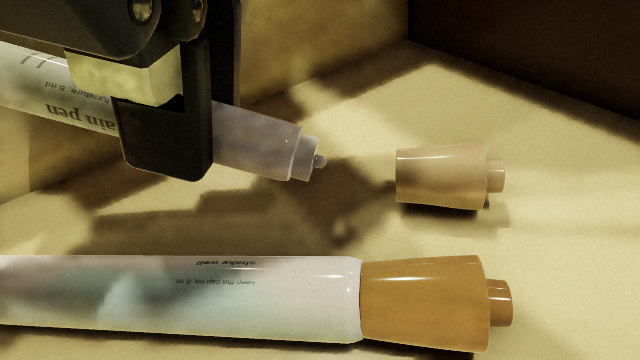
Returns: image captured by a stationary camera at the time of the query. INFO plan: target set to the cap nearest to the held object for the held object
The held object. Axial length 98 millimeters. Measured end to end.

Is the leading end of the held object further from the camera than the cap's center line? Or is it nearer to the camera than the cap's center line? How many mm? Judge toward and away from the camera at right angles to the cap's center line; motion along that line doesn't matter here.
Can't tell exactly from this view: probably between 17 mm nearer and 4 mm further. A closer look or another angle would help.
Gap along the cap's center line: 19 mm
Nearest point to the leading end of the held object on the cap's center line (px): (330, 174)
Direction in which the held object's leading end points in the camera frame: [0.96, 0.27, -0.03]
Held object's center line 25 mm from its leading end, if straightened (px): (242, 163)
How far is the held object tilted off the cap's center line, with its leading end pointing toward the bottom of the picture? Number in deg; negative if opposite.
15.1
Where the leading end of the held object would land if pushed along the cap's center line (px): (395, 163)
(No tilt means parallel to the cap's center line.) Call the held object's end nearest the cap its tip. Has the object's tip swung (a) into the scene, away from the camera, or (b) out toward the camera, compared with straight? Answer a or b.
a
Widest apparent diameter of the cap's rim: 47 px
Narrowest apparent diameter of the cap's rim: 3 px
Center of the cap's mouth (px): (396, 175)
